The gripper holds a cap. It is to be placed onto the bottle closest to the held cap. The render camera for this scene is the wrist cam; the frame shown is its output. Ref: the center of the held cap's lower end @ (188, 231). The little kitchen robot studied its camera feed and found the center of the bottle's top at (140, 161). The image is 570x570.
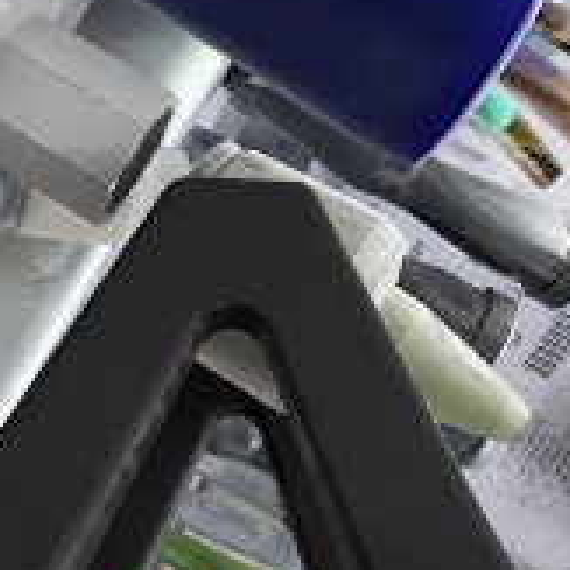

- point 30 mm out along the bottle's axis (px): (369, 298)
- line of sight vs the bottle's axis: 81.8 degrees
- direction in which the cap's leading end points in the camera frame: [-0.85, -0.43, 0.31]
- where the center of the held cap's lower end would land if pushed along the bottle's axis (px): (121, 191)
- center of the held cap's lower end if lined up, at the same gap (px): (206, 201)

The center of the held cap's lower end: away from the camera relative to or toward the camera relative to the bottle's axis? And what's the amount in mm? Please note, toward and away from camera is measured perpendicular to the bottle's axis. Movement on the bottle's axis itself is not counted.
Can't tell exactly from this view: somewhere between 9.0 mm toward and 3.0 mm away. A closer look or another angle would help.

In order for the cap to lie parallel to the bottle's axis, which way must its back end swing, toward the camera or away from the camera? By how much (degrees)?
away, 14.6 degrees

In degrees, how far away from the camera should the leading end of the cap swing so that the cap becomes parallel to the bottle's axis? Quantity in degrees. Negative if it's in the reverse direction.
-14.6
